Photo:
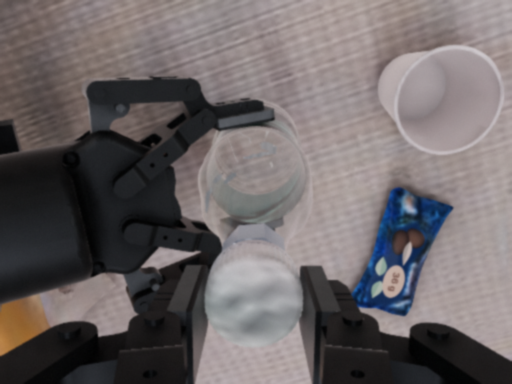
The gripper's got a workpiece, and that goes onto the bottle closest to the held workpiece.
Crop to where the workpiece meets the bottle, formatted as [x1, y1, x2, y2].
[180, 180, 340, 340]
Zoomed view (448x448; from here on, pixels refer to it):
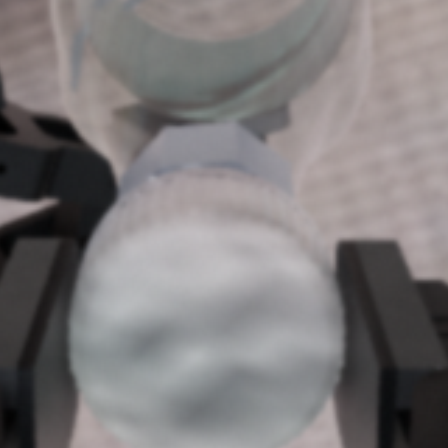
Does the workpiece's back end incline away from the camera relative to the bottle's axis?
No
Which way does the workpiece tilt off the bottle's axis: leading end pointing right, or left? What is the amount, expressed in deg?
0°
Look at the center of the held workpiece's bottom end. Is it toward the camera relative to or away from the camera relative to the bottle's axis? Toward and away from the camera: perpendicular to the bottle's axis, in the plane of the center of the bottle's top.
Toward
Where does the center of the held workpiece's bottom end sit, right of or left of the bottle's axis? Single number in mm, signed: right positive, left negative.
0.2
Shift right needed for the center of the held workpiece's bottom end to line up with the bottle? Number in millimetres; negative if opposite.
-0.2
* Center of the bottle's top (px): [207, 245]
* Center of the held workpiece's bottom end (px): [207, 288]
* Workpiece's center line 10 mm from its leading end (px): [206, 321]
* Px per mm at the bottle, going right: 7.4
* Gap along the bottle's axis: 15.0 mm
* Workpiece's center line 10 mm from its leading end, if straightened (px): [205, 332]
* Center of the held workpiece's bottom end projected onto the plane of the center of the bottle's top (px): [208, 230]
